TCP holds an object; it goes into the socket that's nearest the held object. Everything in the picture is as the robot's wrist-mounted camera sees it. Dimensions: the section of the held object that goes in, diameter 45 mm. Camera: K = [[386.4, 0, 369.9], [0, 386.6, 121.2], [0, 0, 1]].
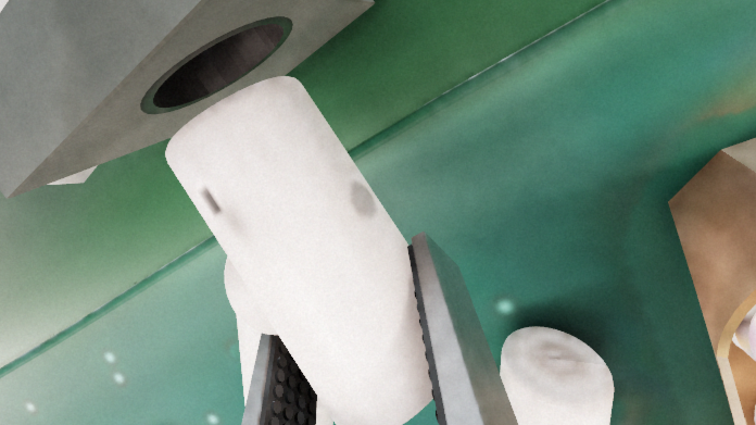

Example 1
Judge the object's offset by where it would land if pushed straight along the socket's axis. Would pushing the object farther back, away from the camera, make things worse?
No
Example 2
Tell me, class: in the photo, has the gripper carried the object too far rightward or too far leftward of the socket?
It has carried it too far leftward.
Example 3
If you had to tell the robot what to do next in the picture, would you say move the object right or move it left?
I'd say move it right.
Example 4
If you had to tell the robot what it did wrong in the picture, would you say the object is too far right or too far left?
I'd say it's too far left.
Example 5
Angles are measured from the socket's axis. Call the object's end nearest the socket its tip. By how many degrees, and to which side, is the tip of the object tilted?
2° to the right
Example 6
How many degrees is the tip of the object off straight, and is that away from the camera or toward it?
5°, away from the camera
